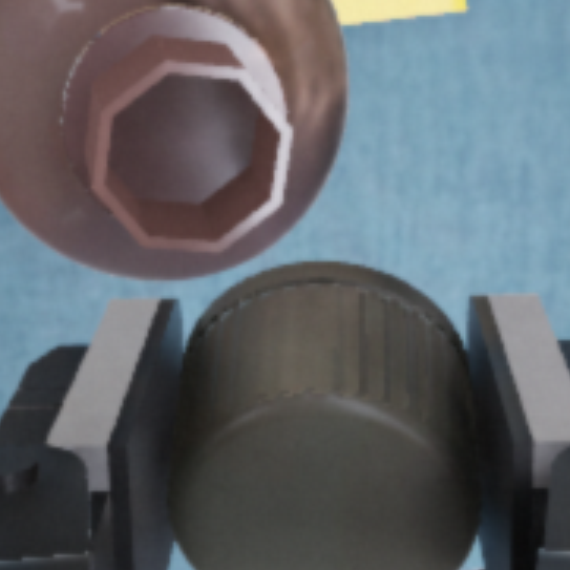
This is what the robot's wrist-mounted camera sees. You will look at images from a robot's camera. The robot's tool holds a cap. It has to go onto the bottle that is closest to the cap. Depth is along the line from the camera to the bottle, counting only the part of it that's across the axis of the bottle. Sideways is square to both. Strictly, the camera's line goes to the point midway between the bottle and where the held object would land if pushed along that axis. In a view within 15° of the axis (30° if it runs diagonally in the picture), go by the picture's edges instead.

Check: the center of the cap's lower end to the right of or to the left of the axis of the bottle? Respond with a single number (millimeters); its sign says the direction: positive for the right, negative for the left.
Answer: 1.3
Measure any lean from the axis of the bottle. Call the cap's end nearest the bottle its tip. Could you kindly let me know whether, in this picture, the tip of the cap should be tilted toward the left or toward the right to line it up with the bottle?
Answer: The tip should be tilted toward the left.
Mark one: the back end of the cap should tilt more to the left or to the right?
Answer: right
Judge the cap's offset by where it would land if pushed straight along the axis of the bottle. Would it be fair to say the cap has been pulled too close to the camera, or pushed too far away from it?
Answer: pushed
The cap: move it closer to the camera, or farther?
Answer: Closer
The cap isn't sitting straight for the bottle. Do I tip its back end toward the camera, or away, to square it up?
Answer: Toward
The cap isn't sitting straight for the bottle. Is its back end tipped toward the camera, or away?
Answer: Away
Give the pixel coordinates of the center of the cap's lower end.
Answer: (326, 382)
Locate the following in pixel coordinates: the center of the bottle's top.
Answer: (193, 158)
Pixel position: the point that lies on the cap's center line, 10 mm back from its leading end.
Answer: (325, 450)
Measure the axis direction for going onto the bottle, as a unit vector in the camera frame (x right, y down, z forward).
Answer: [-0.21, -0.29, 0.93]
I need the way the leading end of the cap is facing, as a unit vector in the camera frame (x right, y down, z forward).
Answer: [0.02, -0.55, 0.83]
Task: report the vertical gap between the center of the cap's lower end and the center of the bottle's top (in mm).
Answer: 38.1 mm
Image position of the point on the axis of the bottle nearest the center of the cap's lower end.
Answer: (246, 261)
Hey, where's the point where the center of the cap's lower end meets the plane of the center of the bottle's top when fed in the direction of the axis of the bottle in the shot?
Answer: (259, 260)
